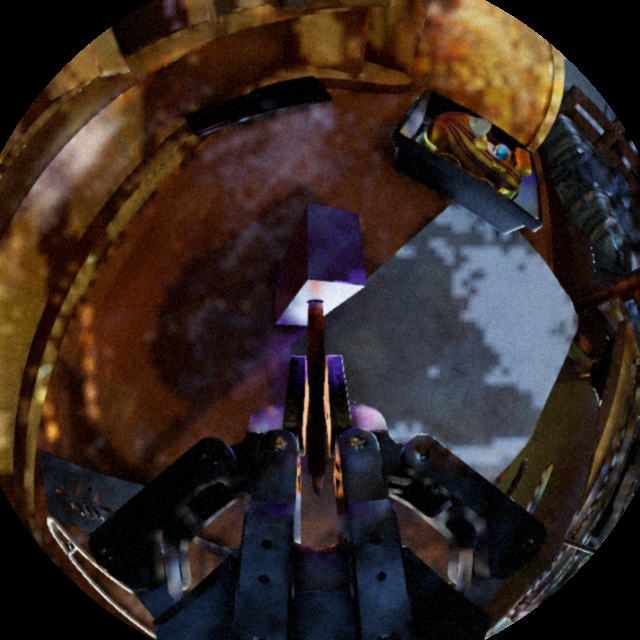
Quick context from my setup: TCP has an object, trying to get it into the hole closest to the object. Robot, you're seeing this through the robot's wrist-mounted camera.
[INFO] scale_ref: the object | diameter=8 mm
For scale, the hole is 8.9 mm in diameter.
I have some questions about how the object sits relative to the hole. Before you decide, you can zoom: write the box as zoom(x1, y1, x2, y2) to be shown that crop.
zoom(270, 280, 370, 380)
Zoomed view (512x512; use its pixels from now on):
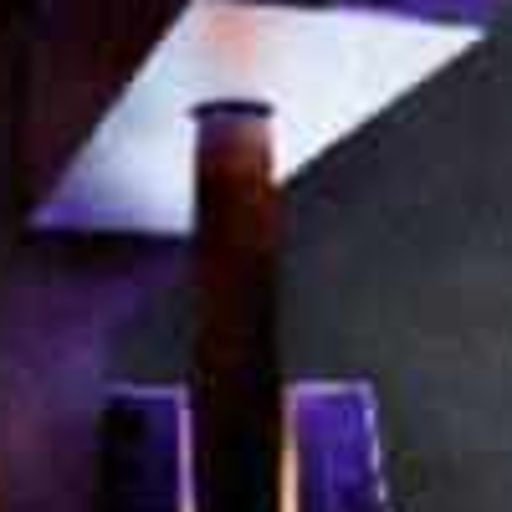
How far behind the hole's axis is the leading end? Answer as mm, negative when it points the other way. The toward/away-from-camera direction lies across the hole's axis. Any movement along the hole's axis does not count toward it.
-2.0
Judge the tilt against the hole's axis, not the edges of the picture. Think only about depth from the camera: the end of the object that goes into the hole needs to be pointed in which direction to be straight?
Toward the camera
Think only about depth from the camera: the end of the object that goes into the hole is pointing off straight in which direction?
Away from the camera
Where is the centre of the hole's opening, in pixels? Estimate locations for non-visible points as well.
[231, 112]
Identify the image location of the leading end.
[233, 127]
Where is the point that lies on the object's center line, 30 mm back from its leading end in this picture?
[235, 437]
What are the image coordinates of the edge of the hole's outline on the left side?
[186, 113]
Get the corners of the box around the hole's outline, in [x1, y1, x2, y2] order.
[186, 98, 276, 125]
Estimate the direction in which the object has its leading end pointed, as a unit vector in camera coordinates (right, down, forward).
[-0.01, -0.95, 0.32]
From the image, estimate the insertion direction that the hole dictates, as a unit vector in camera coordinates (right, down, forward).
[-0.02, -0.97, 0.23]
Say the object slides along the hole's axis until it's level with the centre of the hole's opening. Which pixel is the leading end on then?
[233, 105]
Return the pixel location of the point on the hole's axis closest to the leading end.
[232, 133]
